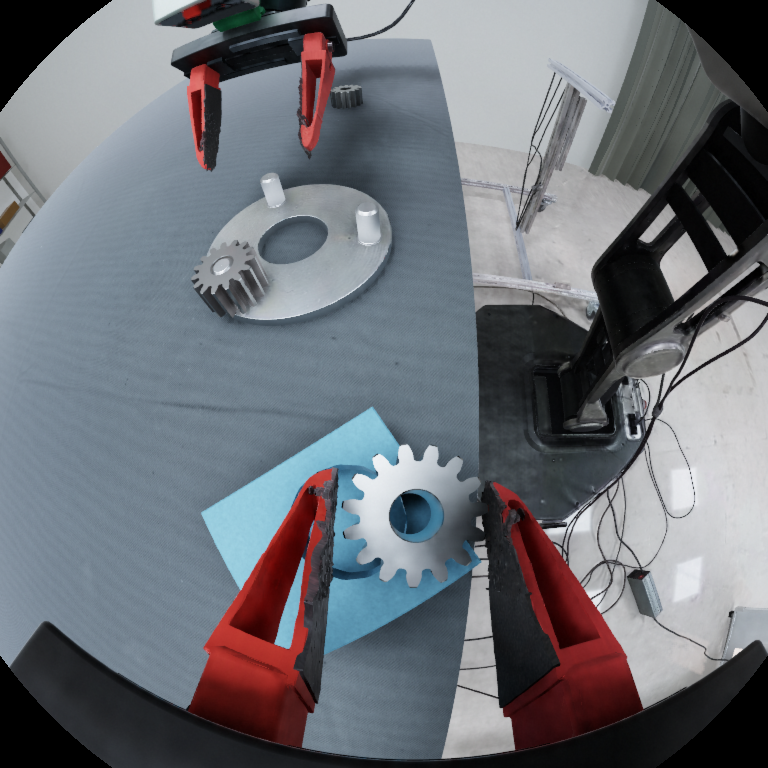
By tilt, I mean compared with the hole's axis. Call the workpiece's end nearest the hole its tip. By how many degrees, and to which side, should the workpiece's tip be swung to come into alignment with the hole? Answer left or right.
2 degrees, right
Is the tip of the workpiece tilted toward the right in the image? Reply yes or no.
no
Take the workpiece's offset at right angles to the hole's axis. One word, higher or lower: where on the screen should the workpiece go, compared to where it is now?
lower
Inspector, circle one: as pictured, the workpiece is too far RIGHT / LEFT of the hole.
Right
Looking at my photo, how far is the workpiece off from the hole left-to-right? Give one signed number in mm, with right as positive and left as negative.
+23.0 mm
